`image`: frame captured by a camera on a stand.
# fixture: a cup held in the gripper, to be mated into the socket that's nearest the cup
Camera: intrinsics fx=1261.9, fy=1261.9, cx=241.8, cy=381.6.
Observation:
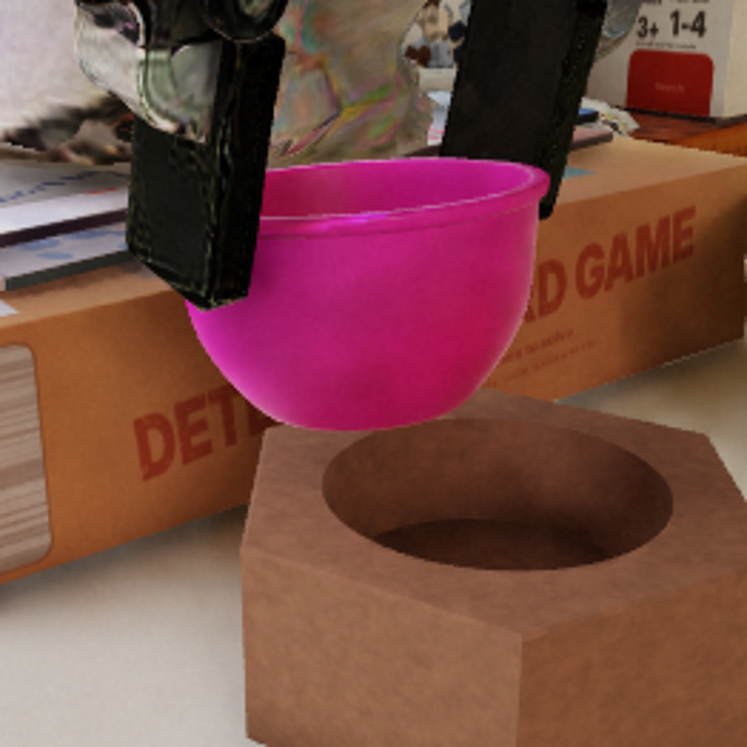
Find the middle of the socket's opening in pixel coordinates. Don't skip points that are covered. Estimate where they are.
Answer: (493, 485)
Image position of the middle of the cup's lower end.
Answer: (363, 398)
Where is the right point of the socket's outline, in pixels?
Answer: (671, 491)
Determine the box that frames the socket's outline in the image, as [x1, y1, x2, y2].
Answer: [321, 418, 673, 571]
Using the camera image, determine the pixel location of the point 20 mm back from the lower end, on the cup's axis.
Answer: (356, 277)
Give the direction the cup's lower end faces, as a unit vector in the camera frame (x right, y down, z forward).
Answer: [0.08, 0.96, 0.28]
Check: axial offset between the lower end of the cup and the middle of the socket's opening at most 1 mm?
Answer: no
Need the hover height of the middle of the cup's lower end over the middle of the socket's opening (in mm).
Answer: 14.2
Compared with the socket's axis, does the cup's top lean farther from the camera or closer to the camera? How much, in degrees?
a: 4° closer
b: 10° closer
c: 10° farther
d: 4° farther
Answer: d
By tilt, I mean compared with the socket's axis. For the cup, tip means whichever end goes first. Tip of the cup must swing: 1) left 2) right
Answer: 1
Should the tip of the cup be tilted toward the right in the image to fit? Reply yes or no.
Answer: no
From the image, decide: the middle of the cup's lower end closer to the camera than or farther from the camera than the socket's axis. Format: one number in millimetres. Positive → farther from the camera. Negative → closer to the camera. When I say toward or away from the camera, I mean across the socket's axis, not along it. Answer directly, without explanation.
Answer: 0.7
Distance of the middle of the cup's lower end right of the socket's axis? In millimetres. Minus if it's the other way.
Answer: -21.2
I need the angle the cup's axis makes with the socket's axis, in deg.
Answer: 6
